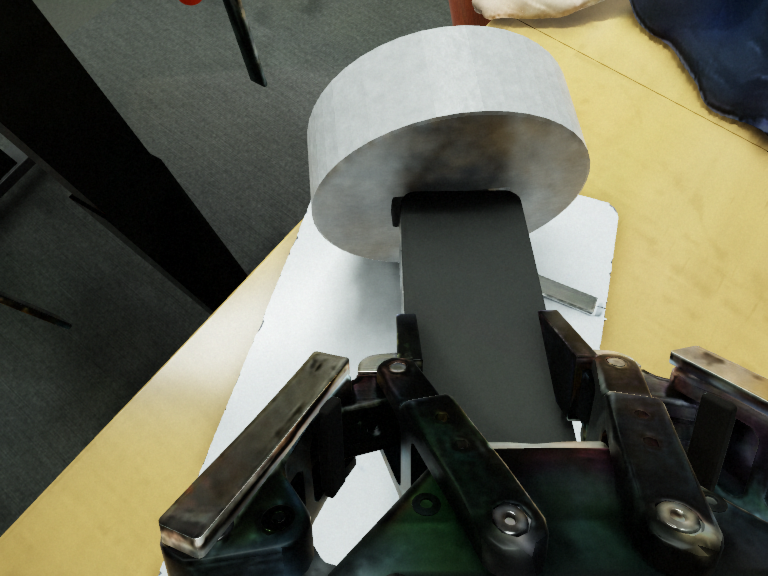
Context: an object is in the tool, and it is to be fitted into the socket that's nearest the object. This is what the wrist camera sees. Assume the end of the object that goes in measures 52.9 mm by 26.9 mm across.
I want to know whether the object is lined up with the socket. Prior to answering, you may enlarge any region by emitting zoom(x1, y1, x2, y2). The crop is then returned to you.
zoom(220, 50, 660, 490)
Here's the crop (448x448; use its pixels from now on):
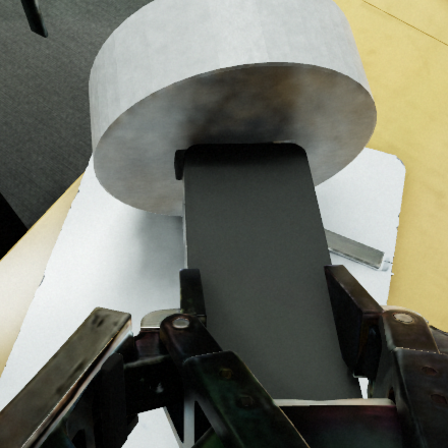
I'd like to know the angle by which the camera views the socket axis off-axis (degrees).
61 degrees
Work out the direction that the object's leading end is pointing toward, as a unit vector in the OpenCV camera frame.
[-0.01, -0.85, 0.53]
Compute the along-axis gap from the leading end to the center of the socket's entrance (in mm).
4.7 mm
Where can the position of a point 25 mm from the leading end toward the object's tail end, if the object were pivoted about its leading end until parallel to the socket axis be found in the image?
(249, 213)
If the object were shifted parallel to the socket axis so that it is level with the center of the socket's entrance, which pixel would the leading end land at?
(238, 153)
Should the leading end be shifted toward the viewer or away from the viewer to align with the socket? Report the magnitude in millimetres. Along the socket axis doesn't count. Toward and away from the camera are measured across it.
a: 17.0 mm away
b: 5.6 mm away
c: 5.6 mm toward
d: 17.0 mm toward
b
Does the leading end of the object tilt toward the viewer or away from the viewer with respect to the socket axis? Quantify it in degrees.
Away, 13 degrees
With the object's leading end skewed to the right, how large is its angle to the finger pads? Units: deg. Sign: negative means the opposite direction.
0
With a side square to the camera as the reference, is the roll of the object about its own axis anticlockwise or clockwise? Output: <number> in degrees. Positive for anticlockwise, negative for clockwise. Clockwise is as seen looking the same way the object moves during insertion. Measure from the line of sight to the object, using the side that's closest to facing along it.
-12
